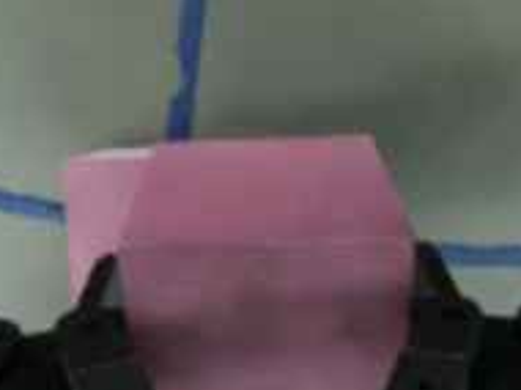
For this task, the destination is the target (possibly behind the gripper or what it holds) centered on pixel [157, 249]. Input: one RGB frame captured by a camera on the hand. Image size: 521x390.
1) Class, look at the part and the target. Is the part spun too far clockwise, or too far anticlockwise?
clockwise
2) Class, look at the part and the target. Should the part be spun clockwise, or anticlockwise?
anticlockwise
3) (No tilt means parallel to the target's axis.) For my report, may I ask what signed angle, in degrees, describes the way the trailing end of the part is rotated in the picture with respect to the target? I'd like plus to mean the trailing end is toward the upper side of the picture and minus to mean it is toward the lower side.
-18°
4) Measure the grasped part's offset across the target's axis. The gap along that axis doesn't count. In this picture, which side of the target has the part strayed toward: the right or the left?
It has strayed toward the right.
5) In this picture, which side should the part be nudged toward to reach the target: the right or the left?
It should be nudged toward the left.
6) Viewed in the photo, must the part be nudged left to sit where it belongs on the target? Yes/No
Yes
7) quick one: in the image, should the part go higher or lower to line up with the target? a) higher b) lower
b
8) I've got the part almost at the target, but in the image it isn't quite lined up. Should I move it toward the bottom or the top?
bottom
